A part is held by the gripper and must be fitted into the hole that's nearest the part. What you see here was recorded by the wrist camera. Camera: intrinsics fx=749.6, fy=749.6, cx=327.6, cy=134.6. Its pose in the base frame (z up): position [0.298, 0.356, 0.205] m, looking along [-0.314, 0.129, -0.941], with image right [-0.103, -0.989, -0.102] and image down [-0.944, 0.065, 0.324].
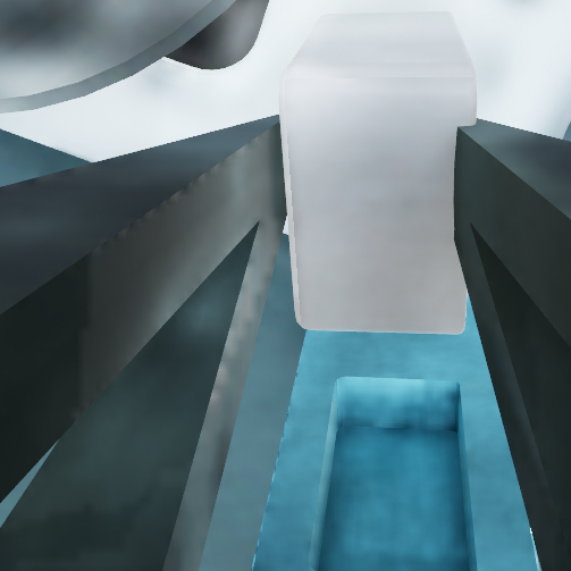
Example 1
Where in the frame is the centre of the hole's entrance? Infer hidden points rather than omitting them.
(394, 461)

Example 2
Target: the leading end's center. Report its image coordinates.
(382, 258)

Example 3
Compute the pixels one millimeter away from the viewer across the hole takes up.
4.3

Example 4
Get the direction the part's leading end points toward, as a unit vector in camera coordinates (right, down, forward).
[0.04, 0.92, 0.39]

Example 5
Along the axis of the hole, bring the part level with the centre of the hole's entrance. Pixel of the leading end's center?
(384, 459)

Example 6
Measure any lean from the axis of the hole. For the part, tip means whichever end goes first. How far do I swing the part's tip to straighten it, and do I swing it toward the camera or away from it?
4°, toward the camera

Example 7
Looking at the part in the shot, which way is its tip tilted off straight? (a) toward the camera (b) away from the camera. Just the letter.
b

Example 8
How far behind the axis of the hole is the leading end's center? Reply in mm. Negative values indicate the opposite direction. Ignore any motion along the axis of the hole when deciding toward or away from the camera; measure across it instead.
+0.4

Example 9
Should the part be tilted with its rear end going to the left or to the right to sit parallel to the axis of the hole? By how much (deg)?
0 degrees

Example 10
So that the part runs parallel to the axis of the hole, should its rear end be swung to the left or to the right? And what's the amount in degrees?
0 degrees

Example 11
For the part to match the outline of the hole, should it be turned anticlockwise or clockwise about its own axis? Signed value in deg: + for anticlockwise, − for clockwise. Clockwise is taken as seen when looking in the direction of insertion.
-1

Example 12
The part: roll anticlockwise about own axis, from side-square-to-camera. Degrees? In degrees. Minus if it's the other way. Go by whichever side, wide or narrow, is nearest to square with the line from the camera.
-2

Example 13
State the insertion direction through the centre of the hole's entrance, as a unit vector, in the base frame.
[-1.00, 0.07, 0.00]

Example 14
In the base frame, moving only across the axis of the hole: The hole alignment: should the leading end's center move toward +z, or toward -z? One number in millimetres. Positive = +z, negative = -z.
+0.4

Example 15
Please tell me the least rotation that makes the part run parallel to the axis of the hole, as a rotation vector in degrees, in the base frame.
[0, 4, 0]

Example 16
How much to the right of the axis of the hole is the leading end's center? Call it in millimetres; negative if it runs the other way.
-1.8

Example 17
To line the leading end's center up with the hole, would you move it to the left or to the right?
right

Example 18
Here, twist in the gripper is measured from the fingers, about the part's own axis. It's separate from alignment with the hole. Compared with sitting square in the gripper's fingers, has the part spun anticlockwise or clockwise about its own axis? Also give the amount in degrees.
1 degree clockwise
